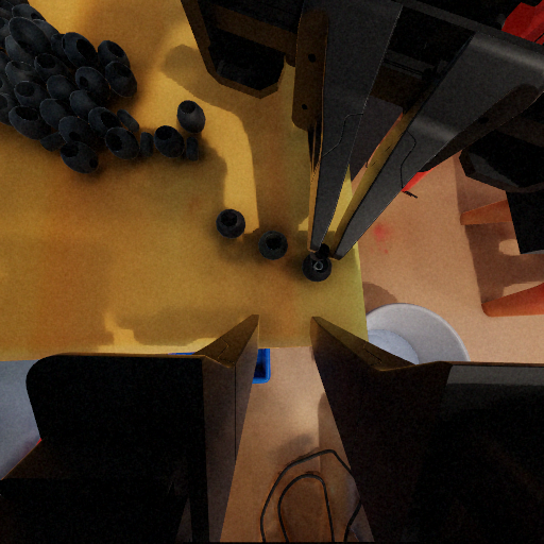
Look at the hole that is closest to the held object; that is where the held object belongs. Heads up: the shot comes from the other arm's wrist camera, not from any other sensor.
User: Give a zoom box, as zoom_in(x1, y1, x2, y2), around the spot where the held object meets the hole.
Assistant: zoom_in(240, 220, 350, 330)
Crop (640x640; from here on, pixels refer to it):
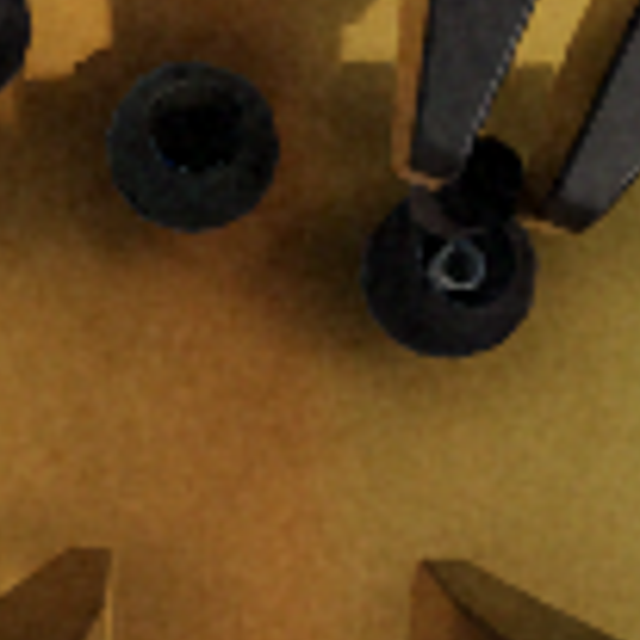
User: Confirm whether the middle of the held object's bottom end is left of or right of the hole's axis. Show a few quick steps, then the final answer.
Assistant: Leading end at (449, 196), hole at (466, 259)
Gap along the axis ≈ 9.5 mm
Pushed straight in, it lands at (424, 220)
Its miss has a component of 41.2 px left
Scale that way ≈ 10.17 px/mm
Offset = 41.2 / 10.17 = 4.1 mm
So: Left
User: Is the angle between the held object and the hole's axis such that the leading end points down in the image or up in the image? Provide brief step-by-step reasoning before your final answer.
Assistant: Leading end at (449, 196)
10 mm back along its center line: (473, 185)
If it were straight, that would be at (482, 165)
The difference has a component of 19.7 px down in the image
At about 11.79 px/mm, that's 19.7 / 11.79 = 1.7 mm
Its tail end leans asin(1.7 / 10) = 10° that way, so its leading end points up in the image
So: Up
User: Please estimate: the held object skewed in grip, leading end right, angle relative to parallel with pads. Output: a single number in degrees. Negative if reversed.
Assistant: 0
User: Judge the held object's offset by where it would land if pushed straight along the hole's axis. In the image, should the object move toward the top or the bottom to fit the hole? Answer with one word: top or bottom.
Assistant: bottom
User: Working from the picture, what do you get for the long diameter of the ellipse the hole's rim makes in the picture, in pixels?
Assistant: 94
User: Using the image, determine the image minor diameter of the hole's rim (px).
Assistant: 89
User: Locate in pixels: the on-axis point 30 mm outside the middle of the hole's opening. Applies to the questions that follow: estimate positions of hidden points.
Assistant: (581, 177)
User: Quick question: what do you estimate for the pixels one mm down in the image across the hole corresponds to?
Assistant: 10.0
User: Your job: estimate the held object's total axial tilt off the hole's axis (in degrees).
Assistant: 11
